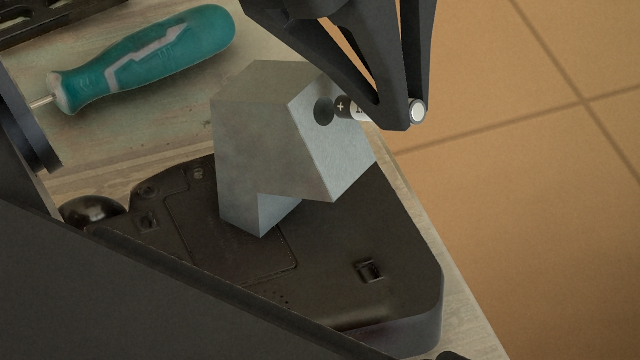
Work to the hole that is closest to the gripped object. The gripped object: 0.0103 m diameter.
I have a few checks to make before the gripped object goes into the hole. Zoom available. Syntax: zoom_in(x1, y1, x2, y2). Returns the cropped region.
zoom_in(270, 60, 370, 160)
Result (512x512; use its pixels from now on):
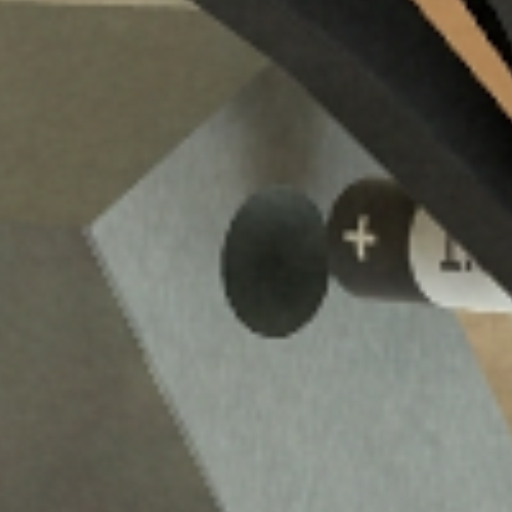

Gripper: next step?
Move the gripped object 2.5 mm toward the bottom of the picture and 0.9 mm further from the camera. Then slide it straight in.
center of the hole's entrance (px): (277, 262)
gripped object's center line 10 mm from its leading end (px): (444, 243)
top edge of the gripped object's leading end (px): (360, 175)
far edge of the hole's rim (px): (332, 265)
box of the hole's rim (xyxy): [221, 185, 331, 338]
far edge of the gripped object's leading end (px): (399, 239)
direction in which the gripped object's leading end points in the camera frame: [-0.70, -0.08, 0.71]
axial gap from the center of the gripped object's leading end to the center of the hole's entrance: 10.0 mm
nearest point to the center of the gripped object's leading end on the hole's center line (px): (361, 267)
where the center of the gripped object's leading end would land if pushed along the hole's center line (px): (271, 231)
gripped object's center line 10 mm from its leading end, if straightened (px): (442, 242)
